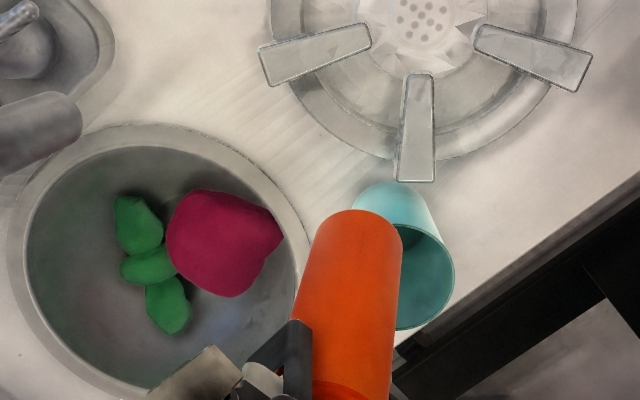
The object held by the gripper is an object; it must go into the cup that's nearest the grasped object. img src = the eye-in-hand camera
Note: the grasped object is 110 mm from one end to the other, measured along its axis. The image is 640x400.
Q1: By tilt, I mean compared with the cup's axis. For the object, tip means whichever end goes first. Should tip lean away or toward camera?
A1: away
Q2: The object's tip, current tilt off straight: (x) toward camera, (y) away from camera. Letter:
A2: x
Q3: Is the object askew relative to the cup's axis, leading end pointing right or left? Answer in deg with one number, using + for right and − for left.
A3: 7
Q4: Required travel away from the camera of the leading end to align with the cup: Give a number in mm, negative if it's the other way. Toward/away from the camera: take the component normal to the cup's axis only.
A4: 18.2
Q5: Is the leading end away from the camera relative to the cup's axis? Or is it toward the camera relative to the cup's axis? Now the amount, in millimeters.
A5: Toward, 18.2 mm
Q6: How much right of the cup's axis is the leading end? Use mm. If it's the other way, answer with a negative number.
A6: -13.6
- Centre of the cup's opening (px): (395, 279)
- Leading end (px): (358, 244)
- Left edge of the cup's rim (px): (338, 281)
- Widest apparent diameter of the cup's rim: 113 px
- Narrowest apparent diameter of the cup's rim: 101 px
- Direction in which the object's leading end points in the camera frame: [0.17, -0.54, 0.83]
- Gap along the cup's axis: 6.0 mm
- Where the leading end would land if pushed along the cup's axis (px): (358, 238)
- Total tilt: 15 degrees
